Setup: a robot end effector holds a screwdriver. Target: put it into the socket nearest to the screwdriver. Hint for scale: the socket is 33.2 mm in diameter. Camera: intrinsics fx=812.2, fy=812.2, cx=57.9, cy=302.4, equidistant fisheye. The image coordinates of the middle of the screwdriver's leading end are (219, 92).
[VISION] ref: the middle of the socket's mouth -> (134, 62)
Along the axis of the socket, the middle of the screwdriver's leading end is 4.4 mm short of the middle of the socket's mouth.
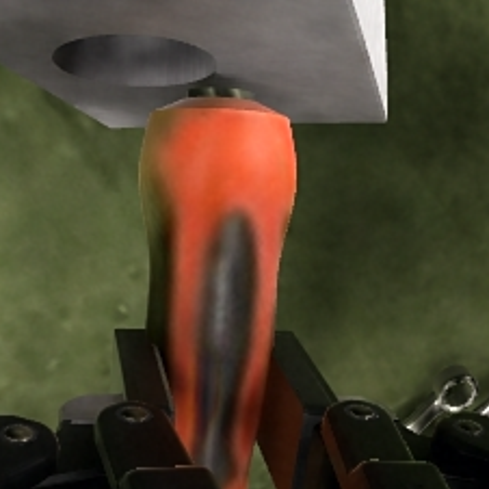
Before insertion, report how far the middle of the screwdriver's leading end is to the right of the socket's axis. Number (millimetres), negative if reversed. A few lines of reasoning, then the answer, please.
Leading end at (219, 92), socket at (134, 62)
Gap along the axis ≈ 4.4 mm
Pushed straight in, it lands at (220, 71)
Its miss has a component of 86.0 px to the right
Scale that way ≈ 4.93 px/mm
Offset = 86.0 / 4.93 = 17.4 mm
Answer: 17.4

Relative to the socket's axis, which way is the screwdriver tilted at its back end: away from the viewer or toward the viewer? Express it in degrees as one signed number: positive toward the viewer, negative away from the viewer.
-8
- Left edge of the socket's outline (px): (52, 60)
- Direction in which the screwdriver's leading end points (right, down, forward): [0.03, -0.99, -0.13]
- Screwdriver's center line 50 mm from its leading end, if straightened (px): (209, 339)
